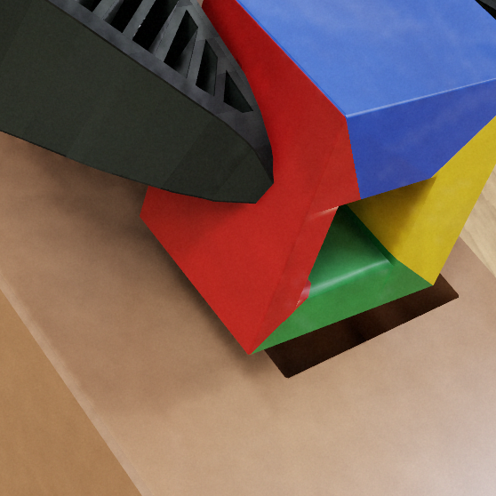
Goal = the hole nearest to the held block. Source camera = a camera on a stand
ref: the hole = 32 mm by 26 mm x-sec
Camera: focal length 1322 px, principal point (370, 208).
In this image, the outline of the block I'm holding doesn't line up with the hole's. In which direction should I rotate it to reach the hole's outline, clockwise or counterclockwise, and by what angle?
Counterclockwise, 3°.

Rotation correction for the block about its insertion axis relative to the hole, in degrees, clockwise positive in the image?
-3

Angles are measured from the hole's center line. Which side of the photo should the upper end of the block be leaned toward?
The right.

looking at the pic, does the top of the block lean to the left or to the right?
left

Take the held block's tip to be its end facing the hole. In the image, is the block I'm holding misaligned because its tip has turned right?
Yes

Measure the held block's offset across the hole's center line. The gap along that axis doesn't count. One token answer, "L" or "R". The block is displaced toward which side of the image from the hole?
L

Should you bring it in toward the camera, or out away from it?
Out away from it

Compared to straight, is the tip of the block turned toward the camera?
Yes
